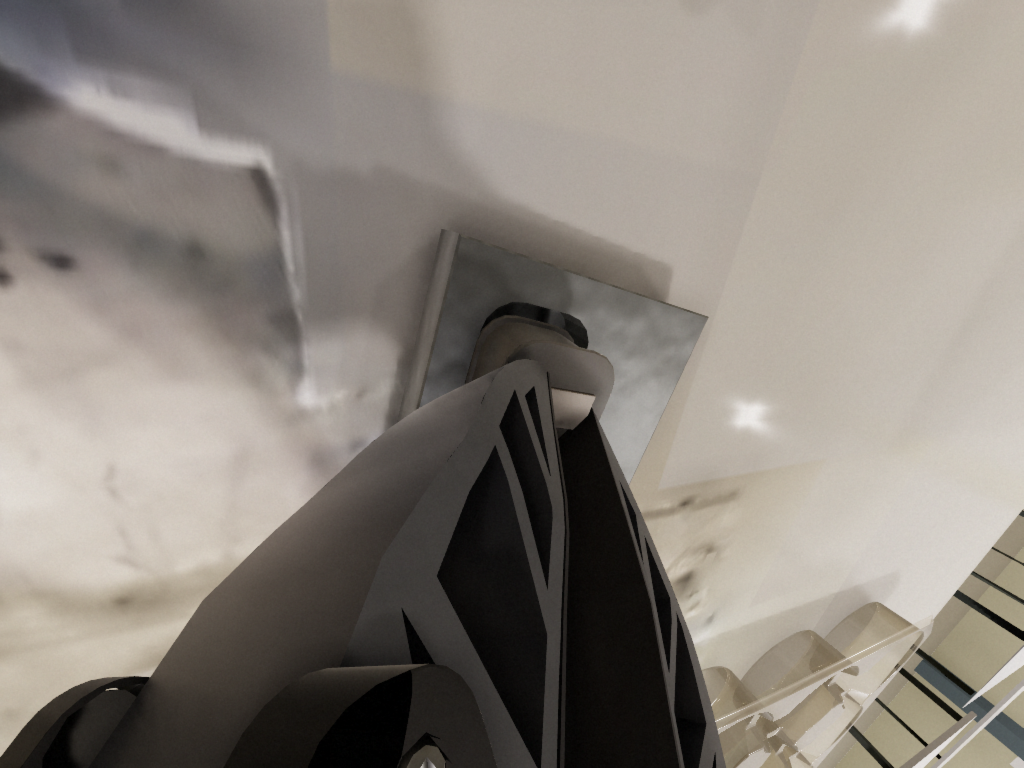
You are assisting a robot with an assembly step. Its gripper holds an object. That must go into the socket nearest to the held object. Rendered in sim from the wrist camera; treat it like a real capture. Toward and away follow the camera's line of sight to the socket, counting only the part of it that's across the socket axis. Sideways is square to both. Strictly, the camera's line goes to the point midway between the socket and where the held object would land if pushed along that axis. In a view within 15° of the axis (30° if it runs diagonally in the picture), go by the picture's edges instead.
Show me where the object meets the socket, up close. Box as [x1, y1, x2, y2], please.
[390, 230, 660, 500]
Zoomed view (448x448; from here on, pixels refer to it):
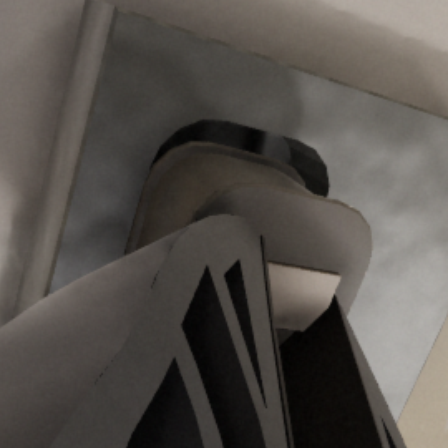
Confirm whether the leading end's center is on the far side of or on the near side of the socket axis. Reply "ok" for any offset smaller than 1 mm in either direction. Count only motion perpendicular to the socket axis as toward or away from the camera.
Near side
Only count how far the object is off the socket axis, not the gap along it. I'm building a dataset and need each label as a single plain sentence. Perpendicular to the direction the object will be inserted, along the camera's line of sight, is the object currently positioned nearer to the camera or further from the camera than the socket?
It is positioned nearer to the camera.
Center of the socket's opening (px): x=230, y=227
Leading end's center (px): x=215, y=233
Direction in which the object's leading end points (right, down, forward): [-0.32, -0.41, 0.86]
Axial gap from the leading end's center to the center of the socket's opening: 1.2 mm
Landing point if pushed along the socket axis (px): x=213, y=230
